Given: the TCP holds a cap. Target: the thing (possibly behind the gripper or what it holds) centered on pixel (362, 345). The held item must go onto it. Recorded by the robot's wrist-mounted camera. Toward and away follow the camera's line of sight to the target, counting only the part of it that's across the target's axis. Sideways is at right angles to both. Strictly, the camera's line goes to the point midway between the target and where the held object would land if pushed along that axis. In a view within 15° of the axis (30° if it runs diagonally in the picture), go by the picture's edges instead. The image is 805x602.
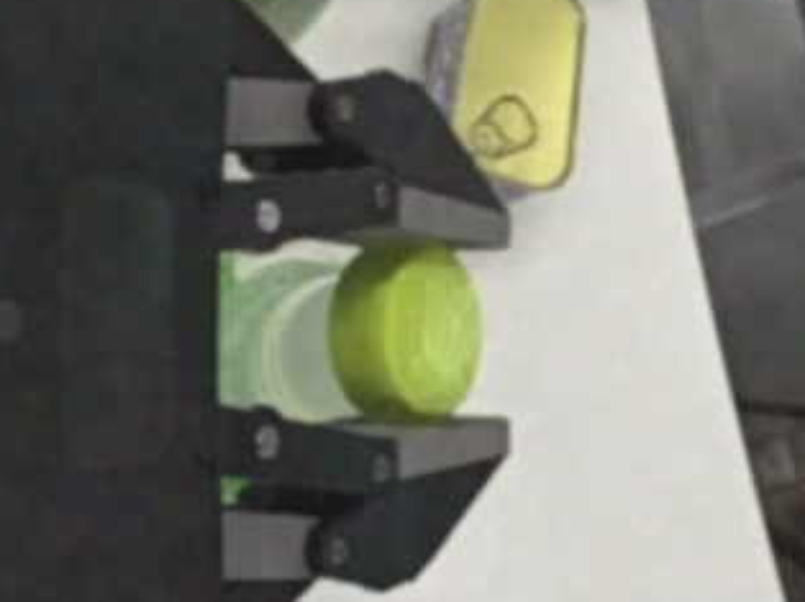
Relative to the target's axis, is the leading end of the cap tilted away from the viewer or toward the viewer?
Toward

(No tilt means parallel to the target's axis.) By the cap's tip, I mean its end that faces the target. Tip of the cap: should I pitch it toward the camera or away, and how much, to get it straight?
Away, 23°

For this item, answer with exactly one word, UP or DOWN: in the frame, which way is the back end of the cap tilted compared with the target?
DOWN

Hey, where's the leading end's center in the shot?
(385,332)

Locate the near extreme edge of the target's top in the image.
(303,373)

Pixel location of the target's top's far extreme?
(418,319)

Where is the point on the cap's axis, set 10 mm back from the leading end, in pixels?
(431,331)

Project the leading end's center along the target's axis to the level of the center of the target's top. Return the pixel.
(361,344)
